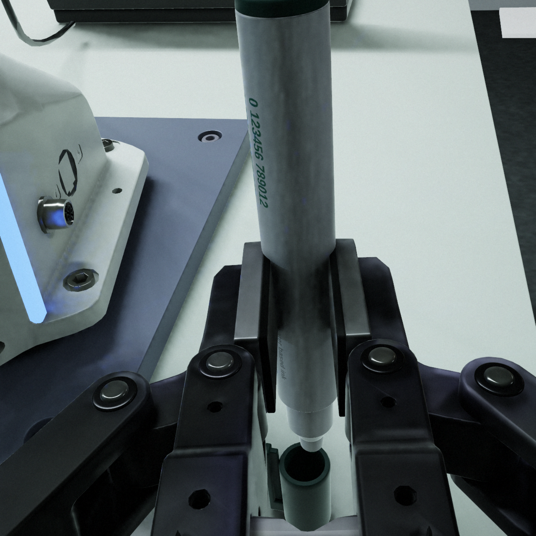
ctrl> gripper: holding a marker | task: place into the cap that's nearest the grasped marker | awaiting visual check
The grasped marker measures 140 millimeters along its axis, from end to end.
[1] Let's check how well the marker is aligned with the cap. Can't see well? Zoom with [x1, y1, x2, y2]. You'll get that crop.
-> [210, 336, 410, 536]
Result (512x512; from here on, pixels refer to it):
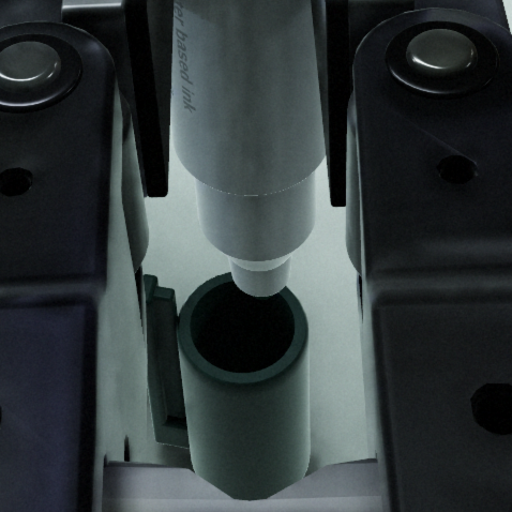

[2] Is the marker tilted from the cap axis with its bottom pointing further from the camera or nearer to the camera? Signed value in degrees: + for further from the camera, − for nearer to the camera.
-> -1

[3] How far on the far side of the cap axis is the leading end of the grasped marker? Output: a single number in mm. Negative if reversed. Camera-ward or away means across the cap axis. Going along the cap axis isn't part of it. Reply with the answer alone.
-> -7

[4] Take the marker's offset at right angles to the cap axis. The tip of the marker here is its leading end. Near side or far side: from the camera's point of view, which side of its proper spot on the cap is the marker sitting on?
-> Near side

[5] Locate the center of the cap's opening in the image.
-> (242, 325)

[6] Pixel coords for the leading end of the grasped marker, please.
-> (262, 292)

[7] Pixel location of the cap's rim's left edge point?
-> (189, 329)

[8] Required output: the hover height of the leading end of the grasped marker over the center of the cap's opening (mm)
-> 17

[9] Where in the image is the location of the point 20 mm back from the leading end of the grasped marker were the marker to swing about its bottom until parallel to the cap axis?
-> (255, 191)

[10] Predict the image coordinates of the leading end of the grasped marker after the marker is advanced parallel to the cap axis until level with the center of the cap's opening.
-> (267, 370)

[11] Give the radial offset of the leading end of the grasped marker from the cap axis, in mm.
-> 7
